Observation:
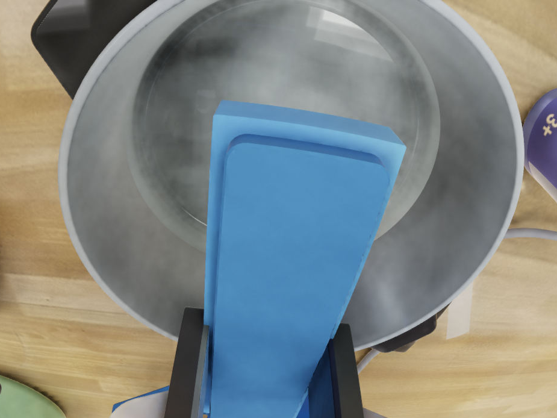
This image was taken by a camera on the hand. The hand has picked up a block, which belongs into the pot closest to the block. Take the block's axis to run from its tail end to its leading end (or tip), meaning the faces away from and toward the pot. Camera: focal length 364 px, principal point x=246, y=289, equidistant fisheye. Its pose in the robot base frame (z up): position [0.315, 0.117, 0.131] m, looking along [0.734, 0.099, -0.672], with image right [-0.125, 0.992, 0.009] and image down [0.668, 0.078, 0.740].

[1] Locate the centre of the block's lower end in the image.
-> x=271, y=299
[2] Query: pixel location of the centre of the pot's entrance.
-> x=306, y=231
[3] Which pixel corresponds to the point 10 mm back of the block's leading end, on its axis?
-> x=270, y=329
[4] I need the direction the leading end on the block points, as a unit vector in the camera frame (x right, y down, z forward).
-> [0.05, -0.69, 0.72]
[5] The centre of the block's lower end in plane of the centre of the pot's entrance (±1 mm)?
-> No
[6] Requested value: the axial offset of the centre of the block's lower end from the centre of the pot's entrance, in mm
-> 10.5 mm
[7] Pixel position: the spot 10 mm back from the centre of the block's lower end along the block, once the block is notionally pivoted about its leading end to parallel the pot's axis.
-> x=273, y=331
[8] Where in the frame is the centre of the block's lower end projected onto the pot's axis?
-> x=312, y=260
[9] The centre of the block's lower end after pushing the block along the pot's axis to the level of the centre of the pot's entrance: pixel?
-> x=268, y=269
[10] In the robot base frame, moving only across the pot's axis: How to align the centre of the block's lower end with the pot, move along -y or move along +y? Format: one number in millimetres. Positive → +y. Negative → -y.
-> 7.0
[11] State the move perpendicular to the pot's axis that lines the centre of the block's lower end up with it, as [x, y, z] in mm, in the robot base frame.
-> [-14.4, 7.0, 0.0]
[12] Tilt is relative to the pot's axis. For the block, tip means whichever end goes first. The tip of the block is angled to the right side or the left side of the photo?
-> It is angled to the right side.
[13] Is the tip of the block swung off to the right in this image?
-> Yes.
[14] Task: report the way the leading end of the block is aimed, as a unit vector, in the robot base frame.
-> [0.06, 0.07, -1.00]
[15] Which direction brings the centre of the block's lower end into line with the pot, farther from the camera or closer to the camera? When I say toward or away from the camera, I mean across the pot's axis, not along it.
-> Closer
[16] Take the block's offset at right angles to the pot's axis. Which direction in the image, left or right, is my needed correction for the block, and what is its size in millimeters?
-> Right, 10.9 mm
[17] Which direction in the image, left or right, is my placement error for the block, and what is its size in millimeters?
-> Left, 10.9 mm
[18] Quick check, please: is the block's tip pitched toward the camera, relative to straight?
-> No
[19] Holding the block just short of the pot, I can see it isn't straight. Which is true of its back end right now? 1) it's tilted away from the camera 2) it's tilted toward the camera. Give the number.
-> 2
